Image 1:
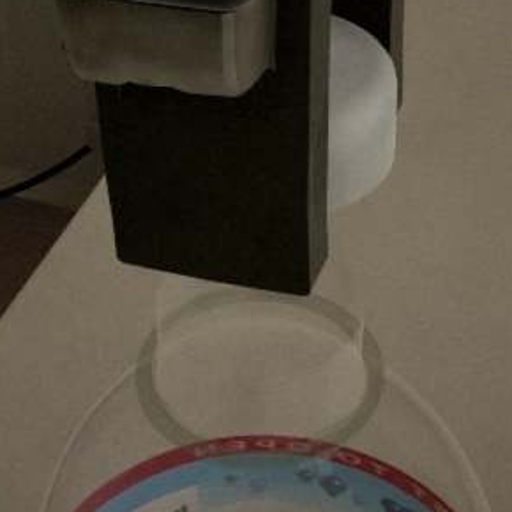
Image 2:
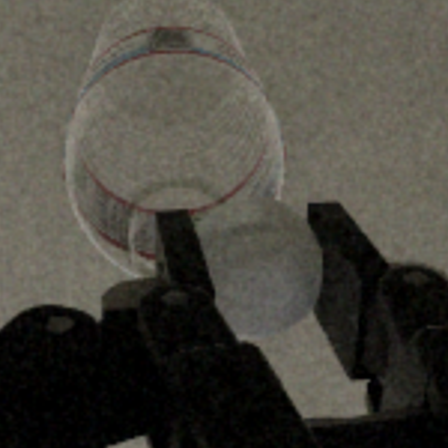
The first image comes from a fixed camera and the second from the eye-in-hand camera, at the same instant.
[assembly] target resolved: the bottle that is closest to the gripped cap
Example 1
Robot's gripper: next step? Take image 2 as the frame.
Tilt the gripped cap's back end 5 degrees left, pivoting on its leading end. Move the gripped cap 14.7 mm left and 1.7 mm away from the camera. Then guide it straight on.
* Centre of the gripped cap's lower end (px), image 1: (266, 149)
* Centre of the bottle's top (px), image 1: (259, 302)
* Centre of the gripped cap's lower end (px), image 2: (249, 257)
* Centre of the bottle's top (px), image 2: (180, 254)
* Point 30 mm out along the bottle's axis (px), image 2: (186, 328)
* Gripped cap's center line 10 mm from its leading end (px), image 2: (259, 280)
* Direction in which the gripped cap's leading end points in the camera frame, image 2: [-0.02, -0.41, 0.91]
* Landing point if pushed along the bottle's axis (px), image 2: (244, 237)
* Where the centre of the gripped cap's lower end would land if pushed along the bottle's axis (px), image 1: (265, 213)
